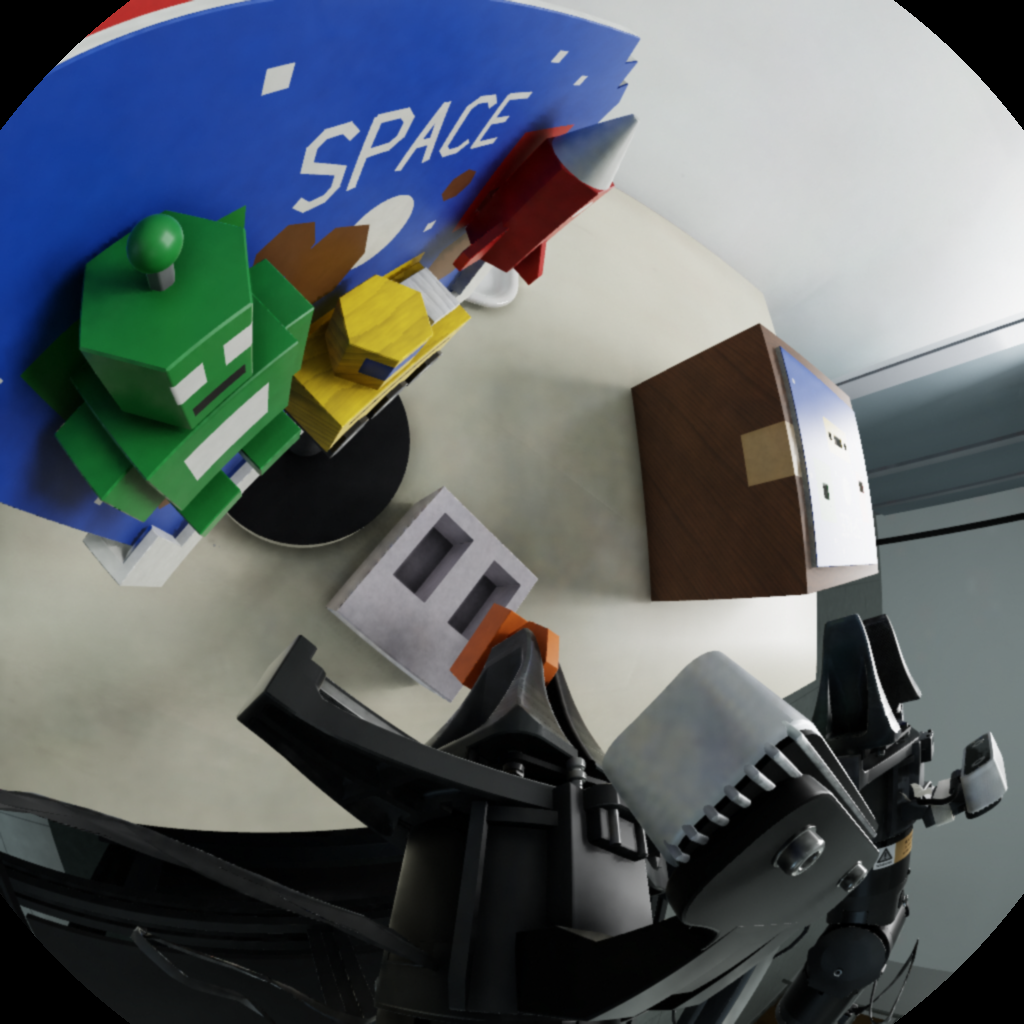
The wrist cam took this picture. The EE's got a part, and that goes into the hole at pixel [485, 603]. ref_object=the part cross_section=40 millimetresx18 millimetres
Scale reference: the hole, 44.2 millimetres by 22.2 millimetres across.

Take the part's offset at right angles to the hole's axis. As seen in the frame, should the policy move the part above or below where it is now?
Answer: Above

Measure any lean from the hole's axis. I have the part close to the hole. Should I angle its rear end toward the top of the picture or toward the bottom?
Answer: Top

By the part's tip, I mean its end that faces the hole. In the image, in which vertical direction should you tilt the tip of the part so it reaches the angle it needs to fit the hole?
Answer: Down

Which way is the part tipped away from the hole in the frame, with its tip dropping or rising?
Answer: rising

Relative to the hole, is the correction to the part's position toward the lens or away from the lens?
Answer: Away from the lens

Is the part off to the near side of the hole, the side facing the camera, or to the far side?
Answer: near

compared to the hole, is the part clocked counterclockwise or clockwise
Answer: counterclockwise

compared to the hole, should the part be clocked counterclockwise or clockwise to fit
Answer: clockwise

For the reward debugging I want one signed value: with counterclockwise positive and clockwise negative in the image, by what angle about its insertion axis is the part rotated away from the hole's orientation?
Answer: 7°

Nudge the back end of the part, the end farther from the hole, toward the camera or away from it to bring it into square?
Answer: Away from it

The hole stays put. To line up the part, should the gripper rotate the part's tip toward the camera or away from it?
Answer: Rotate the tip 5° toward the camera.

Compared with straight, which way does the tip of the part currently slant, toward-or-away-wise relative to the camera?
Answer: Away from the camera
